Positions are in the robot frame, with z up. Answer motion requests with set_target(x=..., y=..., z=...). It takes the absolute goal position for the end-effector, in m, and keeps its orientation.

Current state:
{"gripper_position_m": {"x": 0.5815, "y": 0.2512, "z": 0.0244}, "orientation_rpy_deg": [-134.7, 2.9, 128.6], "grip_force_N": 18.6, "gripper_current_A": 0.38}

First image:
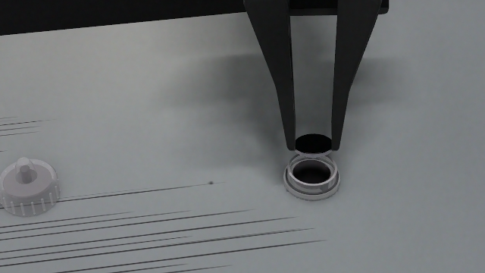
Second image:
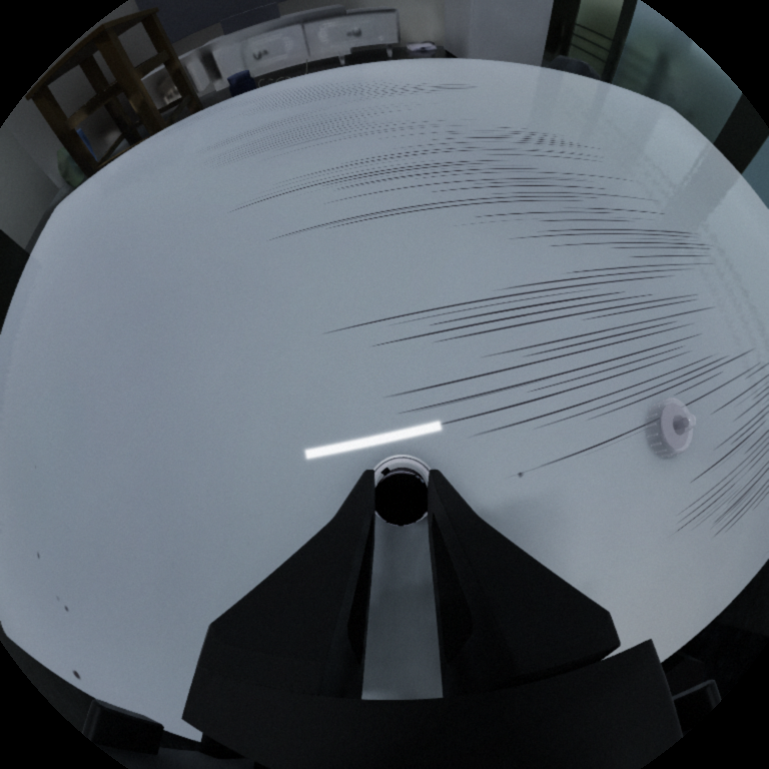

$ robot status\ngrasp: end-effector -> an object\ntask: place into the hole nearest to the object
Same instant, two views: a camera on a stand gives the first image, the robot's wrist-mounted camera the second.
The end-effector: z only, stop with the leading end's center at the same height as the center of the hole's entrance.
set_target(x=0.5815, y=0.2512, z=0.0132)

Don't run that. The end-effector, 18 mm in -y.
set_target(x=0.5815, y=0.2332, z=0.0244)

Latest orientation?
[-134.7, 2.9, 128.6]
